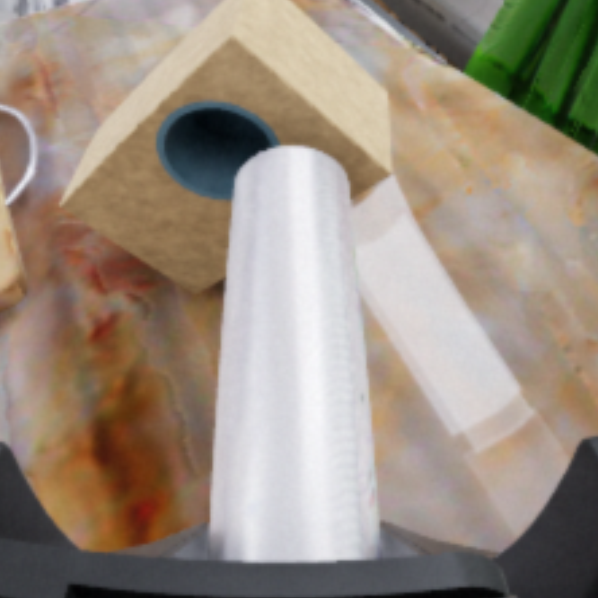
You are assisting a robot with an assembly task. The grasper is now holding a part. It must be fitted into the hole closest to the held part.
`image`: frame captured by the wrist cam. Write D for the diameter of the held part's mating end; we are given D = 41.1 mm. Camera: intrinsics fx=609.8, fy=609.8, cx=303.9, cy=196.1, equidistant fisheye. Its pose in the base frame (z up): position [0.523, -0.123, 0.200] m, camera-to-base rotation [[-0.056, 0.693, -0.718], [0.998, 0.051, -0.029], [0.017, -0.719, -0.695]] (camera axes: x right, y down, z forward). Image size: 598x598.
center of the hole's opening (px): [218, 153]
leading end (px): [291, 187]
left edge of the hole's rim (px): [164, 142]
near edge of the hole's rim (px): [225, 109]
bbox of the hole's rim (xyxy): [164, 108, 274, 194]
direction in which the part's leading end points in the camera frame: [-0.02, -0.71, 0.71]
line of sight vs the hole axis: 42°
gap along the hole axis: 12.0 mm
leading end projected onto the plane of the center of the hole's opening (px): [294, 165]
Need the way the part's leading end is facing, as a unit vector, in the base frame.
[-1.00, -0.07, 0.02]
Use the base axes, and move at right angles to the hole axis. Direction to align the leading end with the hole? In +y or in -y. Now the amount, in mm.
28.6 mm -y
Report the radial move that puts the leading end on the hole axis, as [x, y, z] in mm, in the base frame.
[-0.6, -28.6, 3.5]
